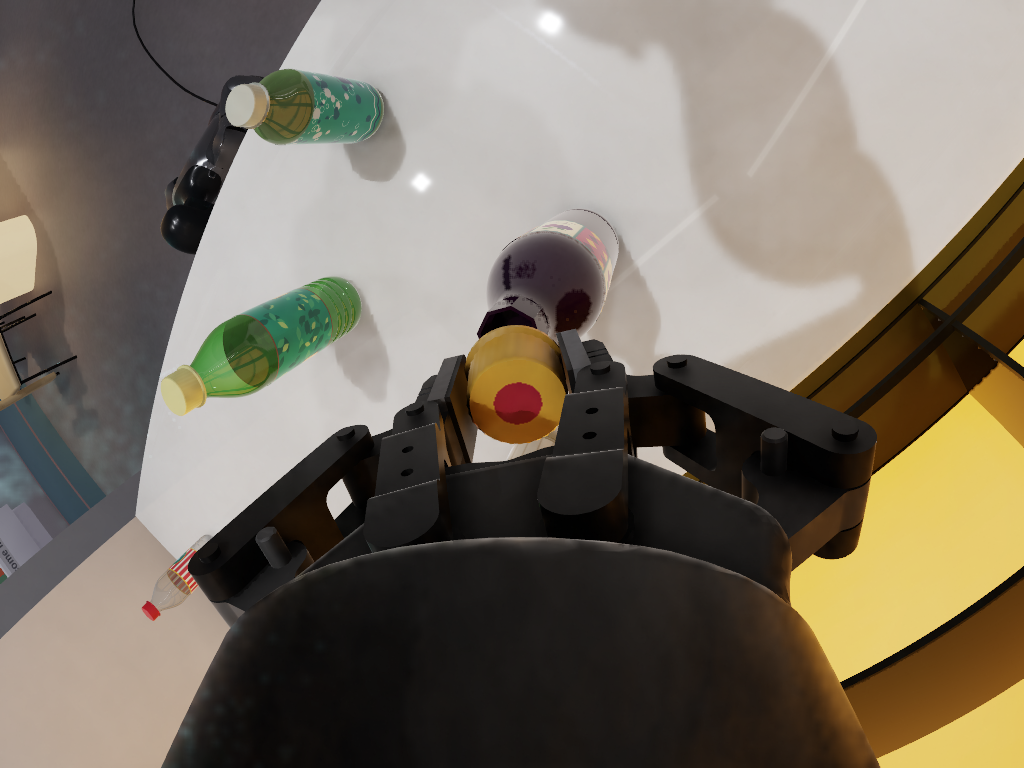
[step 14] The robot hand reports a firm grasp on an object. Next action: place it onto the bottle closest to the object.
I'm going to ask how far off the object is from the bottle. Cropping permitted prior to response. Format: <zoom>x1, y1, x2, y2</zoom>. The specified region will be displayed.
<zoom>400, 250, 640, 490</zoom>
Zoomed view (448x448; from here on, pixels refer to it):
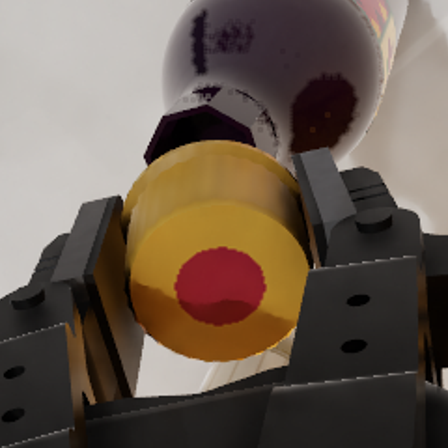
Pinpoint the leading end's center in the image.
[215, 228]
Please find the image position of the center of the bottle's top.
[203, 164]
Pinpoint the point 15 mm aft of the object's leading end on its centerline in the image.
[219, 271]
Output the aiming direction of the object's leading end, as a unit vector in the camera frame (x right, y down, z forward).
[-0.03, -0.47, 0.88]
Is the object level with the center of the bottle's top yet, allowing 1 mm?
No
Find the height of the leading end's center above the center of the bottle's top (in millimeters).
33.3 mm
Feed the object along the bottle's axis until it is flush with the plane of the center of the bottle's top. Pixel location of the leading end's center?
[257, 165]
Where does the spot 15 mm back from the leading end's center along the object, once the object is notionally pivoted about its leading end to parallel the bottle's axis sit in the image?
[191, 265]
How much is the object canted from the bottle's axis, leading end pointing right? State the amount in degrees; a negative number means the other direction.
-17
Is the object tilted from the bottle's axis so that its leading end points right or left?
Left
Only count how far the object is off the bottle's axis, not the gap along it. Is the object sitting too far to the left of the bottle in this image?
No
